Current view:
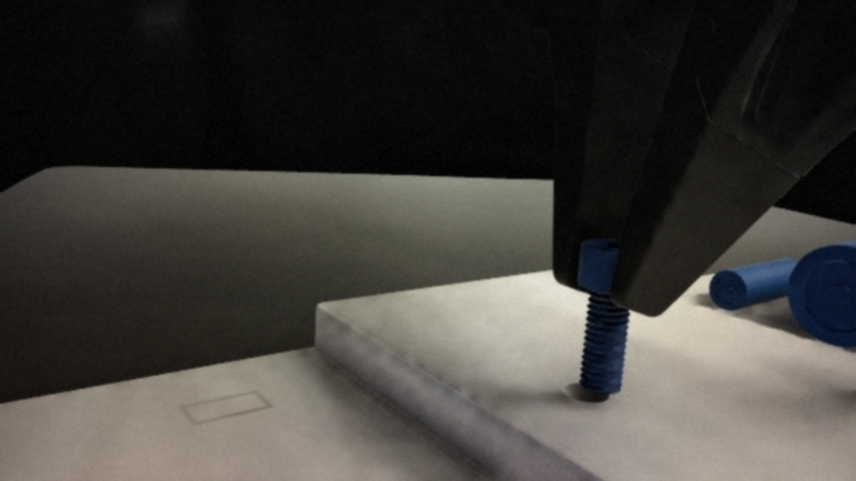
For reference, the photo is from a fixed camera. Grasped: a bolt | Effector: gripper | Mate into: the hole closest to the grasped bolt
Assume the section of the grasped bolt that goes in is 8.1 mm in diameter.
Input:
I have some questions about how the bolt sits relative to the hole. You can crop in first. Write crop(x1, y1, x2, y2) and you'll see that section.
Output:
crop(470, 210, 680, 420)
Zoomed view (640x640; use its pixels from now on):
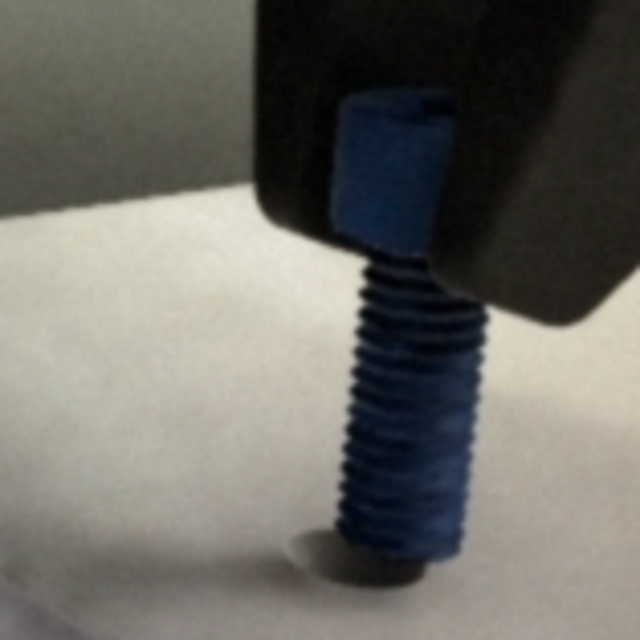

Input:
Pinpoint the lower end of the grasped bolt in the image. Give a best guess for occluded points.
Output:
(397, 539)

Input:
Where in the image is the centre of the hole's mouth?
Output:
(354, 556)

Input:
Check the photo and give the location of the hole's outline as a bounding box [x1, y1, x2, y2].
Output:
[286, 528, 424, 586]

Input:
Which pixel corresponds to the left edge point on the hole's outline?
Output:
(286, 544)

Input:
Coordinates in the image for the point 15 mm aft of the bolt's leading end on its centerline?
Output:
(422, 317)

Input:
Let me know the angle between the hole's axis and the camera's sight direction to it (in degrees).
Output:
67

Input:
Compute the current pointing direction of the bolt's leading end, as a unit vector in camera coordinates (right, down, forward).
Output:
[-0.05, 0.98, 0.19]

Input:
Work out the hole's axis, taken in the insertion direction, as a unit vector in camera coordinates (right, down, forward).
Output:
[-0.07, 0.98, 0.21]

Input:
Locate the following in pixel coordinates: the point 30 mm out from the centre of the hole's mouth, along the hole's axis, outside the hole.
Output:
(409, 118)

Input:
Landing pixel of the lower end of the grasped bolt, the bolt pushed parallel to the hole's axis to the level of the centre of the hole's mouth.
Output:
(392, 580)

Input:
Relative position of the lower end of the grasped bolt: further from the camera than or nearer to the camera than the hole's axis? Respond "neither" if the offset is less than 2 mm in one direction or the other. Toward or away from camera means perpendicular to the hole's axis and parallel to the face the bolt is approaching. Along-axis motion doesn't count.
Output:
Nearer

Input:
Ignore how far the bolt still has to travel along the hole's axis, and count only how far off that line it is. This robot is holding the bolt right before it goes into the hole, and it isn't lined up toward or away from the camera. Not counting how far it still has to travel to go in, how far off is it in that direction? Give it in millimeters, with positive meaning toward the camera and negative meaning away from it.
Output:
+2.8 mm

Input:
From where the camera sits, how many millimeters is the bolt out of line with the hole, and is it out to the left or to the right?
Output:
2.6 mm, to the right

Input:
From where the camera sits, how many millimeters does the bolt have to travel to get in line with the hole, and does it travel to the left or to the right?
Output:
2.6 mm, to the left

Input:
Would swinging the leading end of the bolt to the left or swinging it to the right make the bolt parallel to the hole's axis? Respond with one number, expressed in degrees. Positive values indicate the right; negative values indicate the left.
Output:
-1

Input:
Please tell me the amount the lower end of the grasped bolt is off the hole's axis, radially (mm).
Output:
3.8
